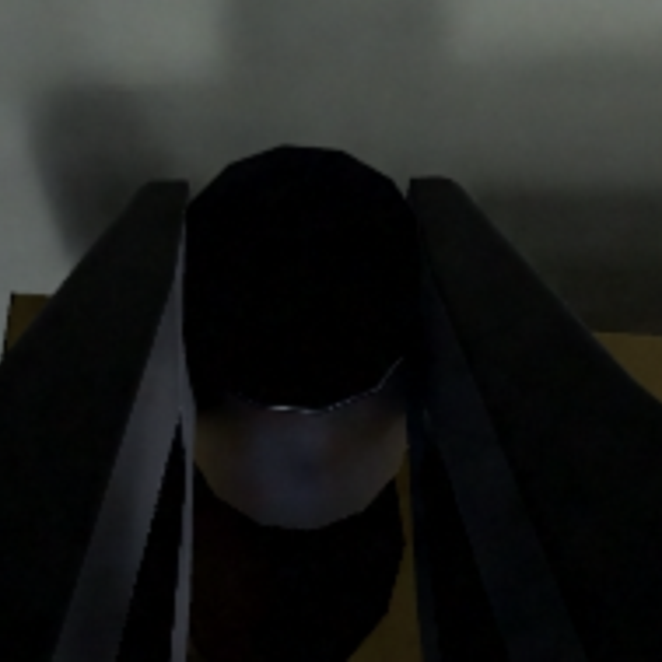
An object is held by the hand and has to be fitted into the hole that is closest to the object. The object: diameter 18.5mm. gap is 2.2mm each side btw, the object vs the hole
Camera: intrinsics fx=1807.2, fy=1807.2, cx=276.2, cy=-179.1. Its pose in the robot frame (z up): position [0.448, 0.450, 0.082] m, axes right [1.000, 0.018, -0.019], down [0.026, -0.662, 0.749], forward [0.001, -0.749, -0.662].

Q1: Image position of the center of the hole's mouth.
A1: (259, 532)
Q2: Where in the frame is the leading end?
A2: (297, 408)
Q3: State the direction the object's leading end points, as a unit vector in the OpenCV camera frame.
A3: [0.01, 0.47, 0.88]
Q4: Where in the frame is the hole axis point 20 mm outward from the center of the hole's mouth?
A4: (223, 508)
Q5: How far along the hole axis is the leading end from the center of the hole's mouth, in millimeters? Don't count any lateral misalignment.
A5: Can't tell exactly from nearly end-on: roughly 0 to 5 mm. A look from the side would help.
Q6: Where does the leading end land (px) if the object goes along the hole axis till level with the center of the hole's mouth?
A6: (300, 412)
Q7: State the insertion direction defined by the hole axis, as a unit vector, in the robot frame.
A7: [0.13, -0.95, -0.27]
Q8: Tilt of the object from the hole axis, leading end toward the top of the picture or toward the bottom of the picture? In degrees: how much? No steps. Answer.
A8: Down, 2°
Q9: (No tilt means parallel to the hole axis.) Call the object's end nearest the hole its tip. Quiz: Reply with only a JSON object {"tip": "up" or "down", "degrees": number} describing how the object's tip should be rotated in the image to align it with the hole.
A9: {"tip": "up", "degrees": 2}
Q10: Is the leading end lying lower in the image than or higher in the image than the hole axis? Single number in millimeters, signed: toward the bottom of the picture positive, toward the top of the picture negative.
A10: -9.0
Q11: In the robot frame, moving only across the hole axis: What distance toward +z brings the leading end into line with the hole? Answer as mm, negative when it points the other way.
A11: 8.7
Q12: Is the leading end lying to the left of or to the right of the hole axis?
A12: Right
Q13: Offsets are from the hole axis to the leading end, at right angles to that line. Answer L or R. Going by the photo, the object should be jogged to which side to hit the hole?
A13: L
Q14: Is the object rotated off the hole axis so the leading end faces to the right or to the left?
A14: Left
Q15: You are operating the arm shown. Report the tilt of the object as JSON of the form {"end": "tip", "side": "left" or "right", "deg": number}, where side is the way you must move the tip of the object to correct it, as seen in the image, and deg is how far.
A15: {"end": "tip", "side": "right", "deg": 6}
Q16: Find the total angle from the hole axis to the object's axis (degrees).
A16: 7°
